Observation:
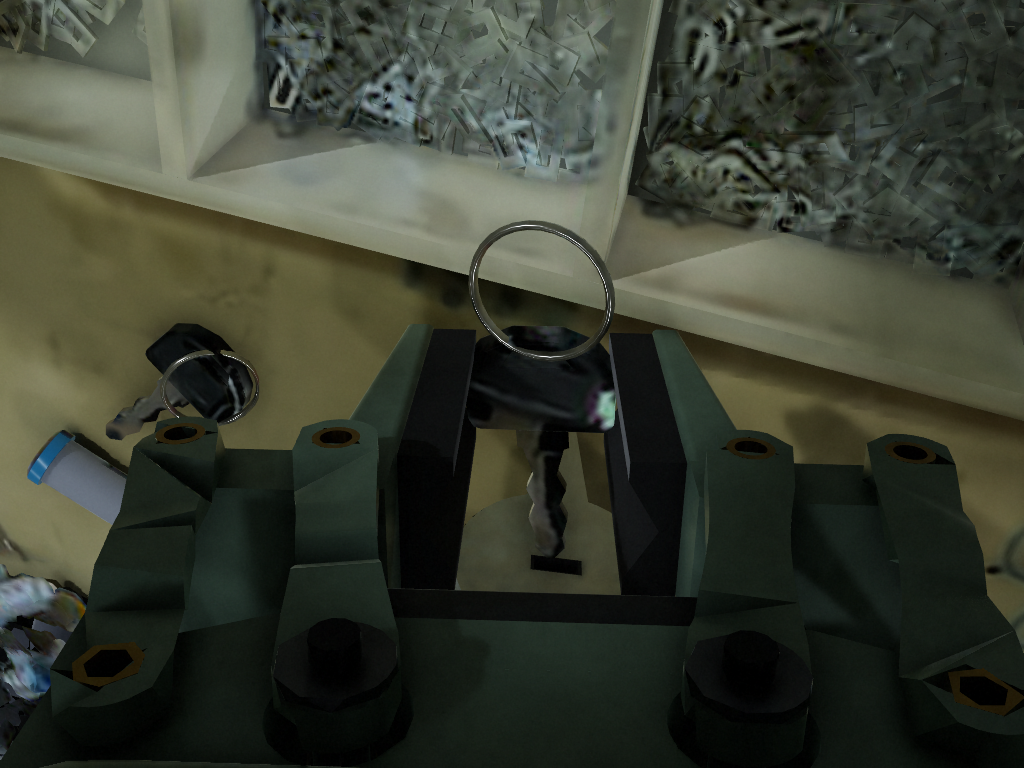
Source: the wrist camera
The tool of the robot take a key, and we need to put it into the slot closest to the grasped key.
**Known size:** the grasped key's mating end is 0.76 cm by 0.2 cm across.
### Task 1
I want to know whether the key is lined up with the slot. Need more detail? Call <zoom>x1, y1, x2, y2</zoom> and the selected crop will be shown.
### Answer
<zoom>440, 420, 620, 600</zoom>
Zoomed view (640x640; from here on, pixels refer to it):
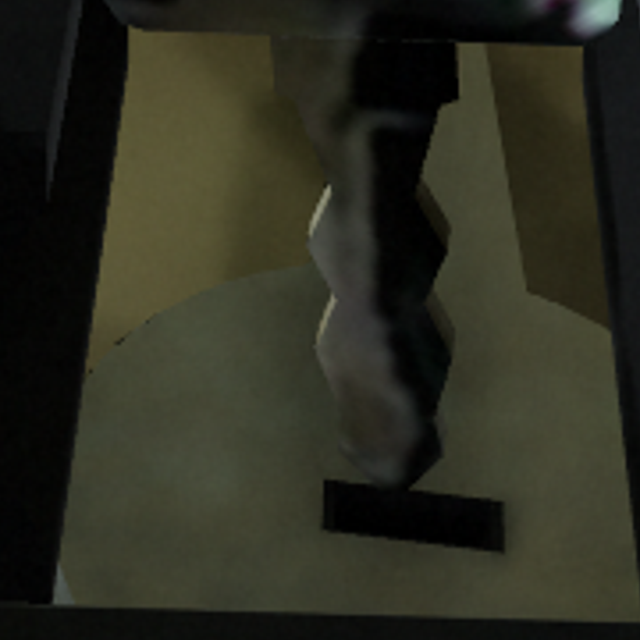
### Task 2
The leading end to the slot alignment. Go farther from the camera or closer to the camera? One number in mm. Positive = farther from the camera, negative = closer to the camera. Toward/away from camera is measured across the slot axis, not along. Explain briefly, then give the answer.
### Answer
Leading end at (394,476), slot at (413,515)
Gap along the axis ≈ 3.1 mm
Pushed straight in, it lands at (386,514)
Its miss has a component of 4.2 px closer to the camera
Scale that way ≈ 12.7 px/mm
Offset = 4.2 / 12.7 = 0.3 mm
So: 0.3
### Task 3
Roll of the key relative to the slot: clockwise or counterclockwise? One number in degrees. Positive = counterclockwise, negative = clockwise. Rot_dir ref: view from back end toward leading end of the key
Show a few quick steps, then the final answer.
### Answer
Across its leading end, its midline runs from (361,474) to (427,478)
Matched to the slot, that would run from (361,476) to (427,476)
So it's rolled about 5° clockwise
So: -5
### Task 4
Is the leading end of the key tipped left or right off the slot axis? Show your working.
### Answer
Leading end at (394,476)
30 mm back along its center line: (368,83)
If it were straight, that would be at (478,76)
The difference has a component of 105.2 px left
At about 19.27 px/mm, that's 105.2 / 19.27 = 5.5 mm
Its back end leans asin(5.5 / 30) = 11° that way, so its leading end points right
So: right
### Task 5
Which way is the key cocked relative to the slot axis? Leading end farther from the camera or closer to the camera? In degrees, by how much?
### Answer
farther, 3°
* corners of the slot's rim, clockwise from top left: (335,483), (491,502), (491,548), (333,528)
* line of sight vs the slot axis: 44°
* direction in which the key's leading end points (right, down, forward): [0.07, 0.78, 0.62]
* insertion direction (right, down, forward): [-0.12, 0.79, 0.60]
